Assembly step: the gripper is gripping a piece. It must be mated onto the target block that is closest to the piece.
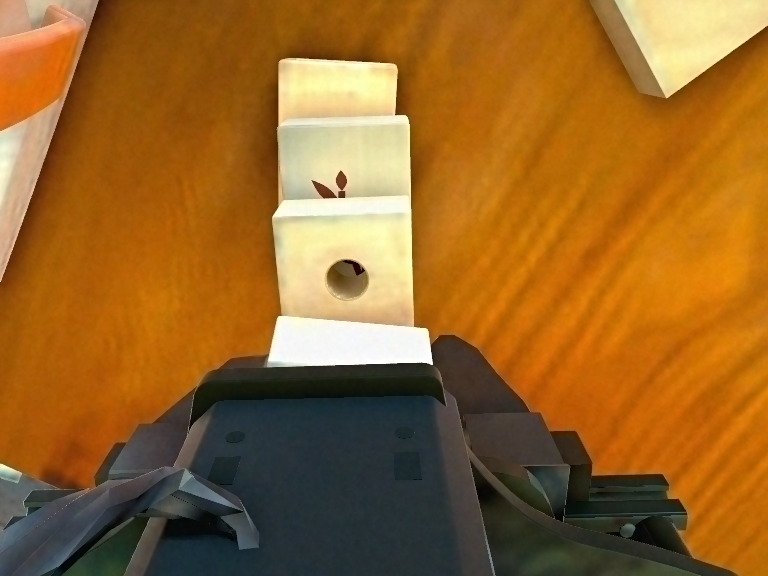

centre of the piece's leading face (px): [347, 379]
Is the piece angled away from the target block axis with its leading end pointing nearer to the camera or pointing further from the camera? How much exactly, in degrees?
nearer, 10 deg
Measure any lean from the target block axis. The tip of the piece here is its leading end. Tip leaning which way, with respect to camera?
Toward the camera.
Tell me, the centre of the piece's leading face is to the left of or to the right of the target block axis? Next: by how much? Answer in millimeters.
right, 3.9 mm
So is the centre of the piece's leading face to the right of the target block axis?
yes
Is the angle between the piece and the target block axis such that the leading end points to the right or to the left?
left
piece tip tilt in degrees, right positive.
-3
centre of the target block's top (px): [344, 276]
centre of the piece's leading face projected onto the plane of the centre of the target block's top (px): [351, 349]
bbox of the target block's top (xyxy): [270, 210, 414, 338]
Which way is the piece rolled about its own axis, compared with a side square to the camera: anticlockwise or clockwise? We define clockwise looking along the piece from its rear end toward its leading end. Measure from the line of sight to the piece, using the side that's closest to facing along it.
clockwise
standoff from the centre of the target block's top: 14.7 mm
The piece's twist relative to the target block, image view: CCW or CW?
CW
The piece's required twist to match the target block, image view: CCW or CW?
CCW
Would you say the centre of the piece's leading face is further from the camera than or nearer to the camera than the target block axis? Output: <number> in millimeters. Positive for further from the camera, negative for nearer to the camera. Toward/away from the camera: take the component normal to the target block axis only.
+17.6
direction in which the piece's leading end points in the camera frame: [-0.02, -0.50, 0.86]
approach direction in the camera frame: [0.01, -0.34, 0.94]
